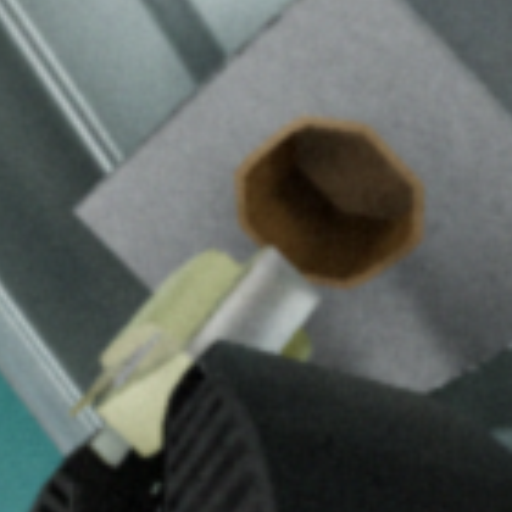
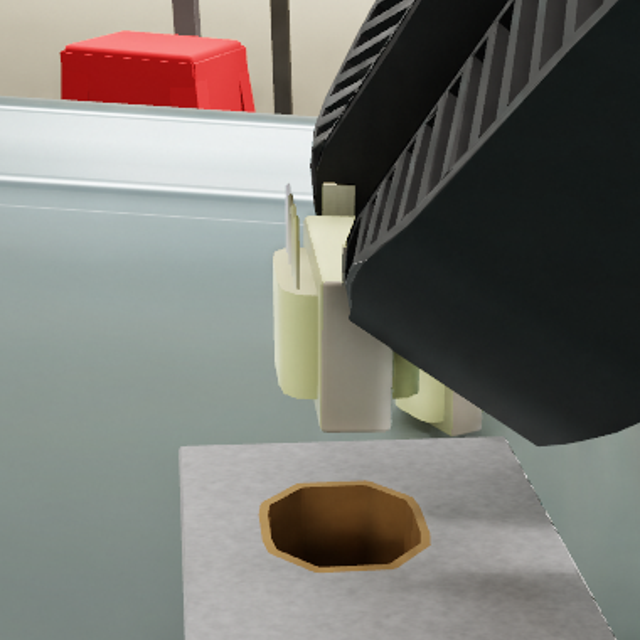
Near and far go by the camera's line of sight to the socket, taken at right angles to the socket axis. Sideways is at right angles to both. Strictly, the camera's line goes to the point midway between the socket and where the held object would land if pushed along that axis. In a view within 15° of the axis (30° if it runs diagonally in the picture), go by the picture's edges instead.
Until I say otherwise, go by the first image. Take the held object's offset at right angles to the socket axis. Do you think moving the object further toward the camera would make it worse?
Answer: No

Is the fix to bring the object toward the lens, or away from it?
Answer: Toward the lens, 1.6 mm.

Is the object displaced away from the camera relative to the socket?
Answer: Yes

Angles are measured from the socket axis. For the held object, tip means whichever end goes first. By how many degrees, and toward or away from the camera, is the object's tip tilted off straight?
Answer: 5 degrees, toward the camera.

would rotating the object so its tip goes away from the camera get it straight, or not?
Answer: yes

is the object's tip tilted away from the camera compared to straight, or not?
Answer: no
